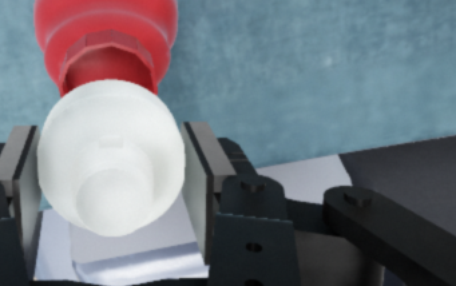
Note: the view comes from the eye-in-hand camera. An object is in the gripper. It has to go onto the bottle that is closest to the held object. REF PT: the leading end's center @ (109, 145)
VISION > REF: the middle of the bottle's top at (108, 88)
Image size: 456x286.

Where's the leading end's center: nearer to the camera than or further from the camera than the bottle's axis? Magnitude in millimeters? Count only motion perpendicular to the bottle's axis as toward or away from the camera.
Further, 2.1 mm
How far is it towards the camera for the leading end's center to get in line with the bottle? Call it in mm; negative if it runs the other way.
+2.1
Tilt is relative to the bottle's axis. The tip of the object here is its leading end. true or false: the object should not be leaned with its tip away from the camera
true
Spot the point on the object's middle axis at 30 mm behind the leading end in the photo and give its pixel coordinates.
(112, 192)
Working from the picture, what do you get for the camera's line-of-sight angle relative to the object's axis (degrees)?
22.1°
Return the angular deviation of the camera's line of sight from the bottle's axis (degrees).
26.4°
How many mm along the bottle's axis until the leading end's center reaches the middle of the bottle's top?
34.2 mm
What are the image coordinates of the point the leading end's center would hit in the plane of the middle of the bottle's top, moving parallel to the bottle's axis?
(108, 94)
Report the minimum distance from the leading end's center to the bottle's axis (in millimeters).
2.1 mm
